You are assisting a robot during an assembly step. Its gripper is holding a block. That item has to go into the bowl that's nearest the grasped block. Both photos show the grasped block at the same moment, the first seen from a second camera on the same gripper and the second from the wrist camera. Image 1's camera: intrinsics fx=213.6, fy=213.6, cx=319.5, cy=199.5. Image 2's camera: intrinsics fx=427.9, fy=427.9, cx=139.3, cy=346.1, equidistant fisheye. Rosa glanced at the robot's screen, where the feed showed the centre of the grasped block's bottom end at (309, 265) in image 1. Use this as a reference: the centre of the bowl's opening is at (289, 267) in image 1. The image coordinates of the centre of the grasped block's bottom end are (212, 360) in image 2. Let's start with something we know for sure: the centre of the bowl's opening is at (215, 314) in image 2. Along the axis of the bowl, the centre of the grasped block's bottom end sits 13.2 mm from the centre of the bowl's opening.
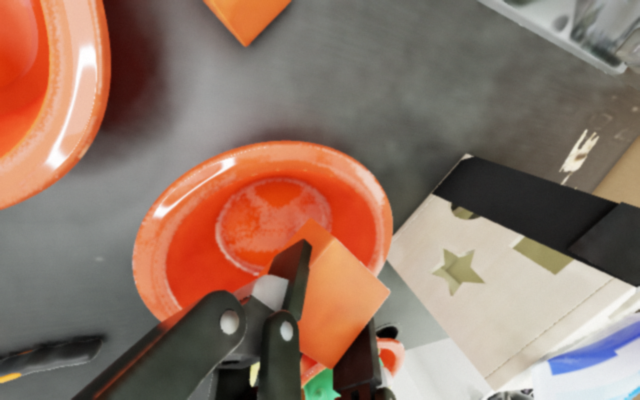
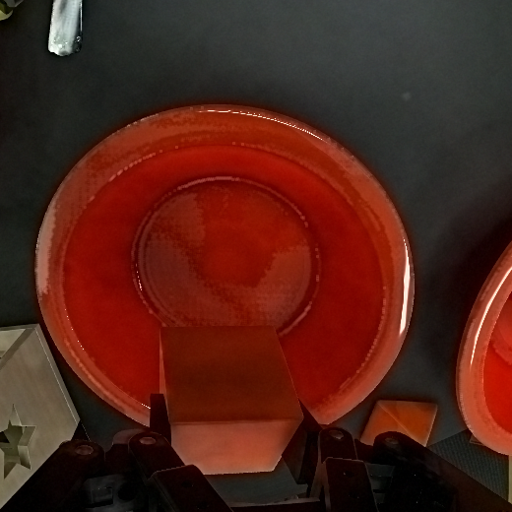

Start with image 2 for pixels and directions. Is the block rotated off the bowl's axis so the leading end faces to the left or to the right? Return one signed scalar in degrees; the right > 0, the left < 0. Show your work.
Leading end at (212, 360)
30 mm back along its center line: (218, 420)
If it were straight, that would be at (203, 406)
The difference has a component of 18.3 px to the right
At about 2.54 px/mm, that's 18.3 / 2.54 = 7.2 mm
Its rear end leans asin(7.2 / 30) = 14° that way, so its leading end points to the left
So: -14

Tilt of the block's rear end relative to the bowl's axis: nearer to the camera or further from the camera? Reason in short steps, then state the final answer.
Leading end at (212, 360)
30 mm back along its center line: (218, 420)
If it were straight, that would be at (203, 406)
The difference has a component of 13.6 px further from the camera
At about 1.82 px/mm, that's 13.6 / 1.82 = 7.5 mm
Its rear end leans asin(7.5 / 30) = 14° that way, so its leading end points nearer to the camera
So: further

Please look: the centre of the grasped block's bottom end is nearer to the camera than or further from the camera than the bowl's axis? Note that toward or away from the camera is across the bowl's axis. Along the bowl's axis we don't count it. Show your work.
Image 2: leading end at (212, 360), bowl at (215, 314)
Image 1: leading end at (309, 265), bowl at (289, 267)
Let g be the gap along the axis, d the offset away from image 2's camera, and s the offset to the right in image 2
s ≈ 2.3 mm
In image 2 it looks 19.9 mm out along the axis: 0.52 g + 0.85 d - 0.01 s = 19.9
In image 1 it looks 3.3 mm out along the axis: 0.72 g - 0.32 d - 0.62 s = 3.3
Solving: g = 13.4 mm, d = 15.3 mm
So: further
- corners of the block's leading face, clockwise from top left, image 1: (310, 216), (353, 258), (308, 312), (257, 274)
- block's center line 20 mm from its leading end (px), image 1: (320, 280)
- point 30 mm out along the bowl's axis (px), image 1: (299, 302)
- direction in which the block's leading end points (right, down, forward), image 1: [-0.36, -0.12, 0.93]
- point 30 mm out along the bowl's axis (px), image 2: (207, 353)
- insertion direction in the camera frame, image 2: [0.25, -0.57, 0.78]
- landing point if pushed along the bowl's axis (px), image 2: (215, 343)
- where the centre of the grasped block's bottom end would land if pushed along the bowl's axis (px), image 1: (304, 252)

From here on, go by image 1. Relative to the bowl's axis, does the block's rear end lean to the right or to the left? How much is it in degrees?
7° right

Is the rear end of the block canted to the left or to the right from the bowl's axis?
right
